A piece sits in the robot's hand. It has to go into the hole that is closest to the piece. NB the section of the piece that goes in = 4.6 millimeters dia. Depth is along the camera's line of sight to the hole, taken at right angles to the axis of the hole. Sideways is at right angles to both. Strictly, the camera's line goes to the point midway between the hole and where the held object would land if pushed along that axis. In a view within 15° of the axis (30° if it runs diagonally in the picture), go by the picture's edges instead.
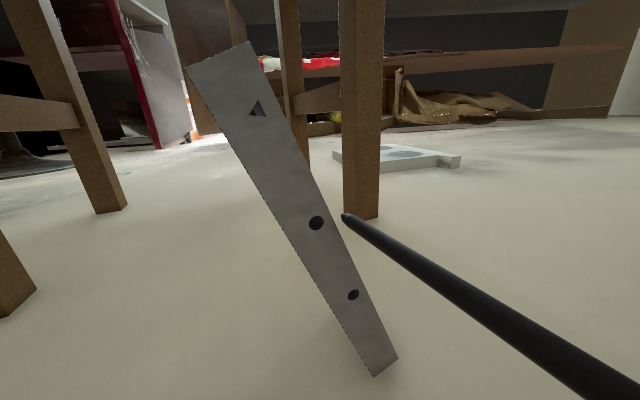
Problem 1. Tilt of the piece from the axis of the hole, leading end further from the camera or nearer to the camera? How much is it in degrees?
further, 3 degrees
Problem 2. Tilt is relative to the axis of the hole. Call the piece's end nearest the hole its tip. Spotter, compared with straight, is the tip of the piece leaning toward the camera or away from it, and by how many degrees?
Away from the camera, 3°
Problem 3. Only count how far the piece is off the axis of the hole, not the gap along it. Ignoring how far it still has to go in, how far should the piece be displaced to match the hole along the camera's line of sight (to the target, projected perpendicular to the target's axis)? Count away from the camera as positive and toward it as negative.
-4.9 mm
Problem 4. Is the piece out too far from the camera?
Yes
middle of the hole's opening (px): (316, 223)
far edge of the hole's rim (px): (321, 227)
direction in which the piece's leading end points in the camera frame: [-0.35, -0.23, 0.91]
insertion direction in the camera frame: [-0.35, -0.31, 0.89]
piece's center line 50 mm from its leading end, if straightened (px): (472, 325)
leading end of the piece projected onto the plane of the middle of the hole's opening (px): (341, 214)
